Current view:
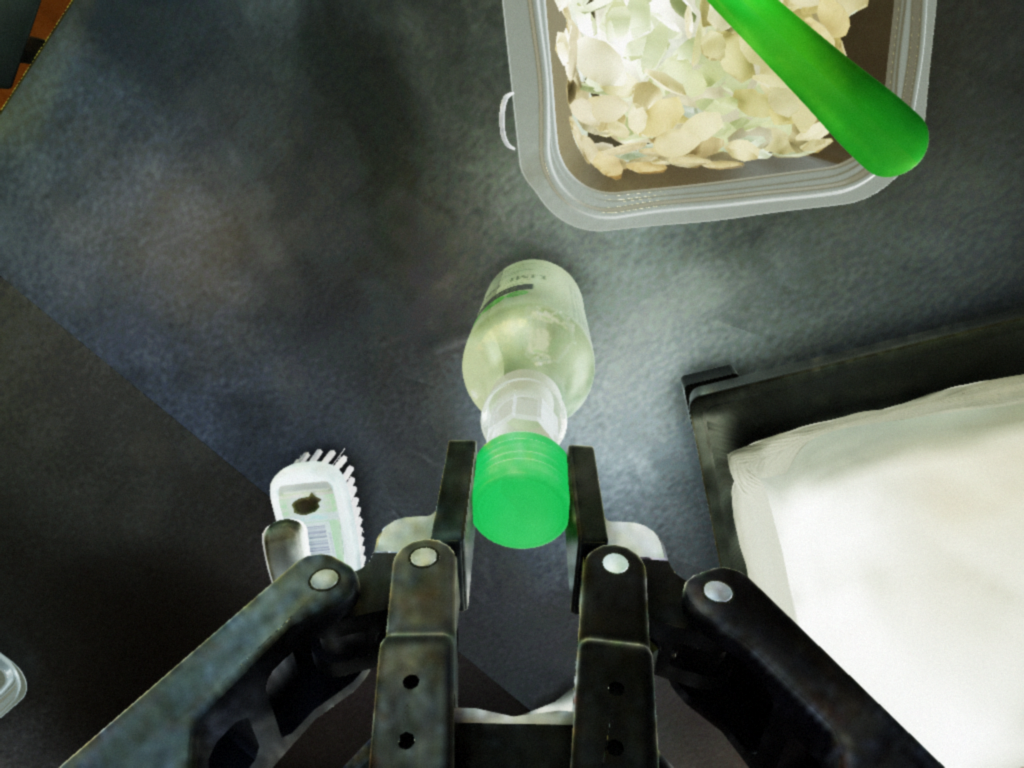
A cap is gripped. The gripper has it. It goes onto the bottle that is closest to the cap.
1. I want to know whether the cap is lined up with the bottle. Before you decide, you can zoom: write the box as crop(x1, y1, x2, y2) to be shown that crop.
crop(430, 380, 600, 550)
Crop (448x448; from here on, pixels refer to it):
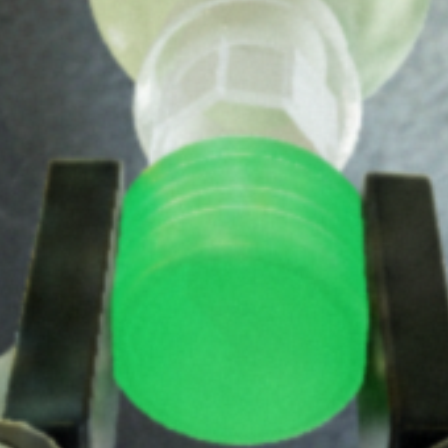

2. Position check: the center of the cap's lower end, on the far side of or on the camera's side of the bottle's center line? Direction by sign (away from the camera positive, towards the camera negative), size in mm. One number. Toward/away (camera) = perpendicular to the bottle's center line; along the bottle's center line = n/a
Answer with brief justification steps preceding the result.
Leading end at (244, 230), bottle at (241, 176)
Gap along the axis ≈ 4.9 mm
Pushed straight on, it lands at (245, 208)
Its miss has a component of 31.1 px away from the camera
Scale that way ≈ 8.86 px/mm
Offset = 31.1 / 8.86 = 3.5 mm
So: 3.5

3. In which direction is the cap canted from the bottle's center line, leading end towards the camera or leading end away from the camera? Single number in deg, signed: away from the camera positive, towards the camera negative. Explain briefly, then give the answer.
If it were straight, the cap would be seen about 27° from end-on
It's seen about 37° from end-on
Its rear end leans 37 - 27 = 10° away from the camera, so its leading end points towards the camera
So: -10
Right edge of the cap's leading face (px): (369, 240)
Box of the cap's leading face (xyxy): [118, 125, 370, 327]
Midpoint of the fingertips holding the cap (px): (239, 240)
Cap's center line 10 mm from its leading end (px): (240, 294)
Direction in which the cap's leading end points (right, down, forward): [0.05, -0.50, 0.86]
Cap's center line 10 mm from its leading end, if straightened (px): (240, 279)
